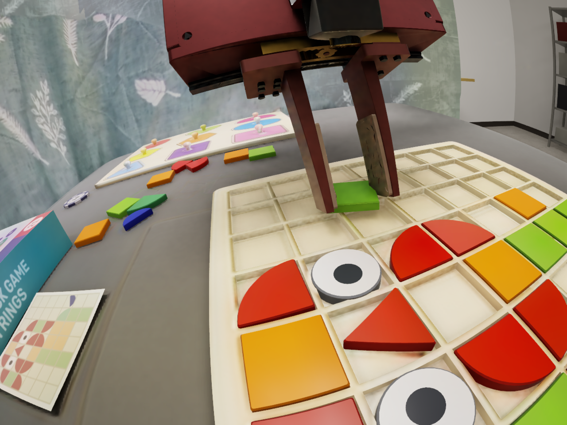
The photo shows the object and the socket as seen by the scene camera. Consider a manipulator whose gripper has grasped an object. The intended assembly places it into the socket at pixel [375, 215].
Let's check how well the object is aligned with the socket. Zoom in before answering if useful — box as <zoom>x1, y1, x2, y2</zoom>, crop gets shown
<zoom>270, 80, 470, 280</zoom>
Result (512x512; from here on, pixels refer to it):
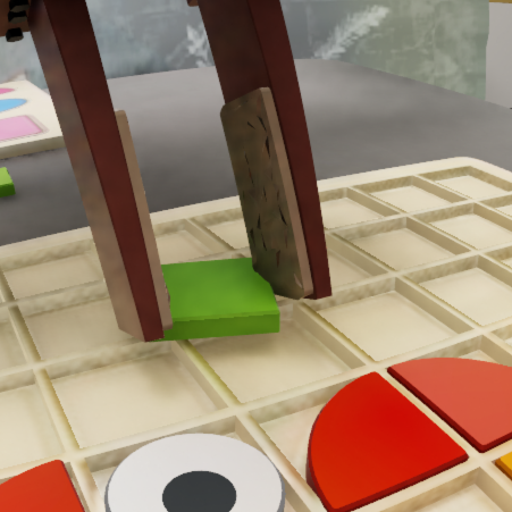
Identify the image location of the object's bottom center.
[209, 305]
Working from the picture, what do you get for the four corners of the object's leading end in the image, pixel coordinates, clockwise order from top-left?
[148, 283], [262, 274], [280, 332], [145, 342]
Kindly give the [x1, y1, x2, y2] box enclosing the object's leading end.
[145, 274, 280, 342]
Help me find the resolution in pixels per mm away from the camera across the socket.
2.8
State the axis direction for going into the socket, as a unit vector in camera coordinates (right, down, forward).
[0.16, 0.86, 0.49]
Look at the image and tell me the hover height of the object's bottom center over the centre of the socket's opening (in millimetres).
1.7
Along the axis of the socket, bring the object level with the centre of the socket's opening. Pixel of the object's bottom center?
[209, 312]
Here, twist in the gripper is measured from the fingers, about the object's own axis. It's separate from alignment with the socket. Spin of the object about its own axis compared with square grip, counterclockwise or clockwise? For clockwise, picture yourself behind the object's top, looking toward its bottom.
Clockwise
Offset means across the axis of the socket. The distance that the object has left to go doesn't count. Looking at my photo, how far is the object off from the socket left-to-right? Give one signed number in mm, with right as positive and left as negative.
-12.2 mm
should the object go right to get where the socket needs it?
yes
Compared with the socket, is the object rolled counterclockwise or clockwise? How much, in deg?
21 degrees clockwise
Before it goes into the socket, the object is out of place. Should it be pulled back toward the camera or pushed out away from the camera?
Pulled back
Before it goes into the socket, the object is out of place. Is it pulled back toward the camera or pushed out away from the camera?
Pushed out
